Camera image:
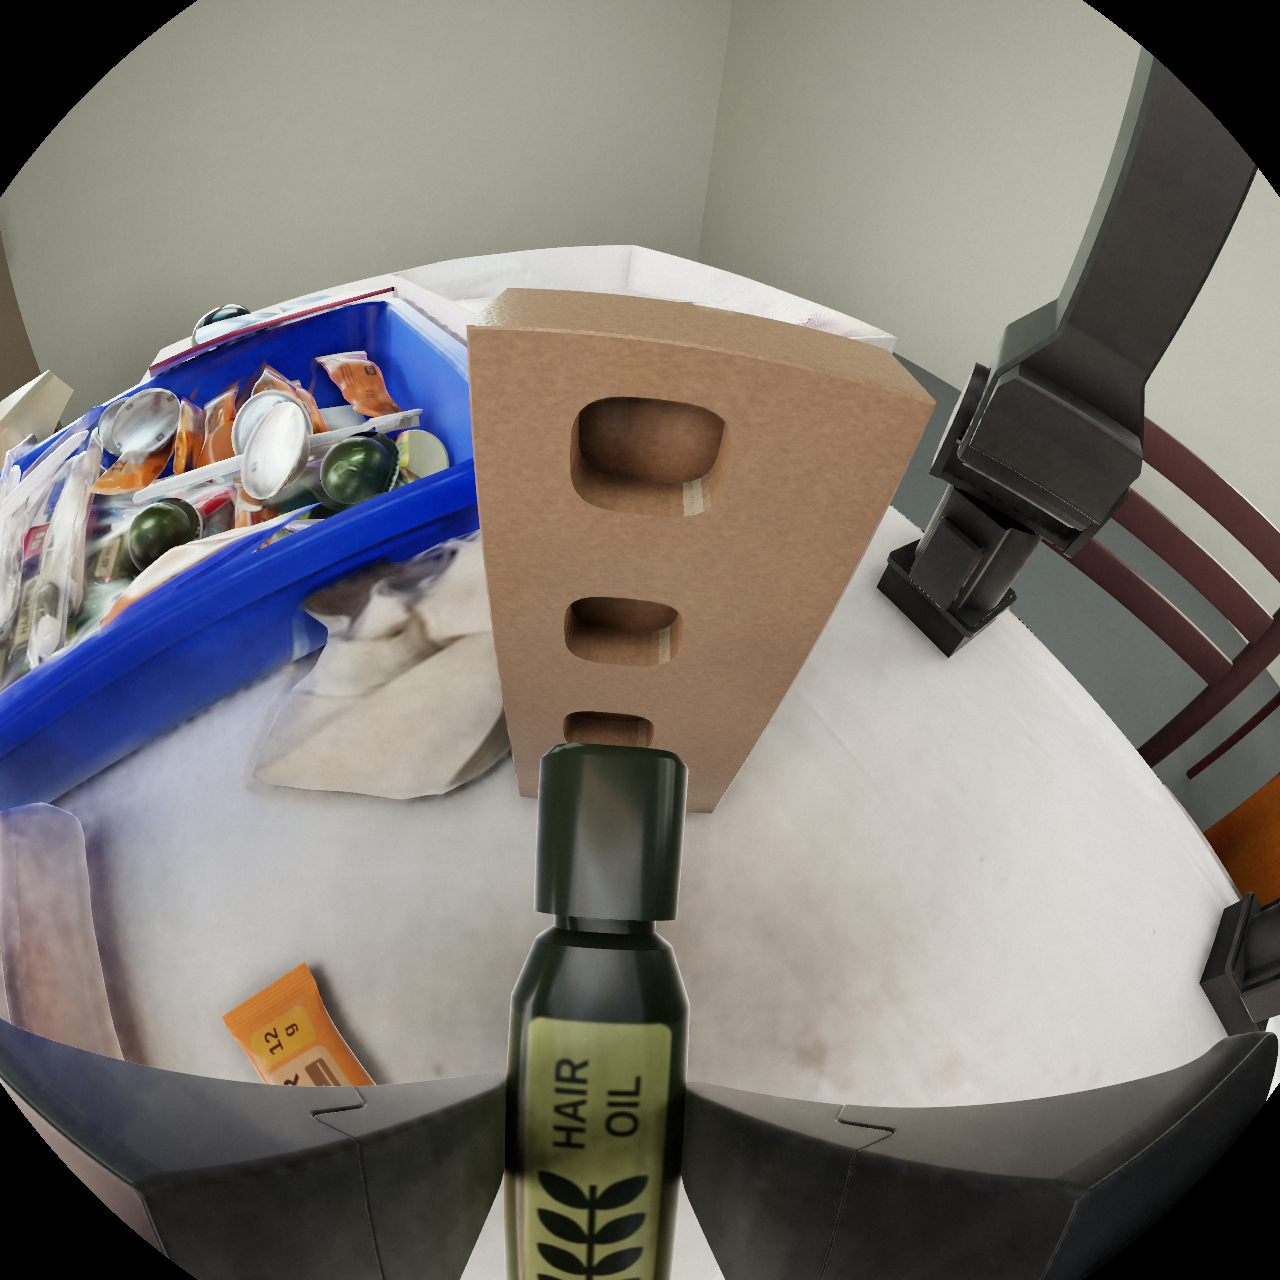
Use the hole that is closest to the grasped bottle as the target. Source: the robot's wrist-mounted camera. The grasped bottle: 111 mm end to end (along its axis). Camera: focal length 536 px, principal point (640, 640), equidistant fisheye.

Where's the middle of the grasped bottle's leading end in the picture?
(614, 758)
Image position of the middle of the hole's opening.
(622, 634)
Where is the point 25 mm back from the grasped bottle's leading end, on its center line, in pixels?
(604, 915)
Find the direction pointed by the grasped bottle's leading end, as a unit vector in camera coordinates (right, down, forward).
[0.05, -0.90, 0.43]
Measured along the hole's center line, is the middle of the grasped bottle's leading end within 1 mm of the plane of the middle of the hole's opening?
No
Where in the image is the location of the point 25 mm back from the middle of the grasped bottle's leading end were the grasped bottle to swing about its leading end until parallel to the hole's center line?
(603, 912)
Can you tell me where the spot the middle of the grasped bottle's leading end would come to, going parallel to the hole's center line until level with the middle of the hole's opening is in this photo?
(626, 595)
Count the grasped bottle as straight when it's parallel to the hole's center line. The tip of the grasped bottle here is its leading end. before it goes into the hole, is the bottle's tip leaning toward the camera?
yes
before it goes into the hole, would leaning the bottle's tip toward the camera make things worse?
yes
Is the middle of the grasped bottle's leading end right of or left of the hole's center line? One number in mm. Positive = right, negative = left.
0.2
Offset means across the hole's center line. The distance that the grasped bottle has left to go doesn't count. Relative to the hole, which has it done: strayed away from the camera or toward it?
toward
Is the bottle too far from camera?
No
